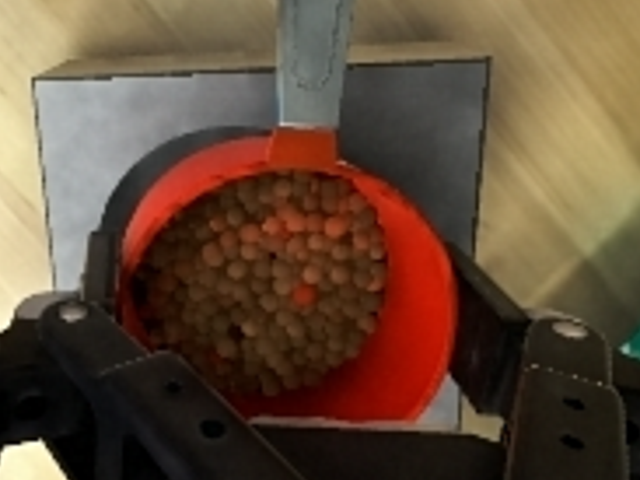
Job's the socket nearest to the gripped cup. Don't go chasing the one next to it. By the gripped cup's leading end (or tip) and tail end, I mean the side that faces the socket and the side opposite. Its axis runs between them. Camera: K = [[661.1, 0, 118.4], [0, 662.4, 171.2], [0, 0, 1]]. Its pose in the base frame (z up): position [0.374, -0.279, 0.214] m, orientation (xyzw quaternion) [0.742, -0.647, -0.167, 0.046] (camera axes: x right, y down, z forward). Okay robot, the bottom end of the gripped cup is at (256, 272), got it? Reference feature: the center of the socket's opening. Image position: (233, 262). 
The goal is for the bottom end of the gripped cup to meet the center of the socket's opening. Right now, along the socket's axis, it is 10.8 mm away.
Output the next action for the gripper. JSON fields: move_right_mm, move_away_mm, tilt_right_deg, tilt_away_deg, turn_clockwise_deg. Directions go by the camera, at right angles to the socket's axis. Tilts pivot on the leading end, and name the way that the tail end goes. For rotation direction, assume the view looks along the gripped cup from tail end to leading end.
{"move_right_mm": -6.1, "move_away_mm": 2.6, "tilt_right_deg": -10, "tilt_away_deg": 5, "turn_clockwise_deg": 0}
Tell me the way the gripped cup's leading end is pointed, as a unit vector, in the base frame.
[-0.11, 0.16, -0.98]
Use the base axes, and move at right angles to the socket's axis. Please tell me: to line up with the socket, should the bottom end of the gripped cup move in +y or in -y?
+y
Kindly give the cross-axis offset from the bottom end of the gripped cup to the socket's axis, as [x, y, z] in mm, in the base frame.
[-3.4, 5.7, 0.0]
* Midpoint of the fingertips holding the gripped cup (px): (260, 256)
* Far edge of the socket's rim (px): (231, 384)
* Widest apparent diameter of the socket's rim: 285 px
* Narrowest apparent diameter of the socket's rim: 256 px
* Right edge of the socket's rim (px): (381, 269)
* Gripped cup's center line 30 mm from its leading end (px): (282, 320)
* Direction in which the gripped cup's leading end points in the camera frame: [0.01, -0.20, 0.98]
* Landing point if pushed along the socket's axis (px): (256, 255)
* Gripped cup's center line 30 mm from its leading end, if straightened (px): (257, 330)
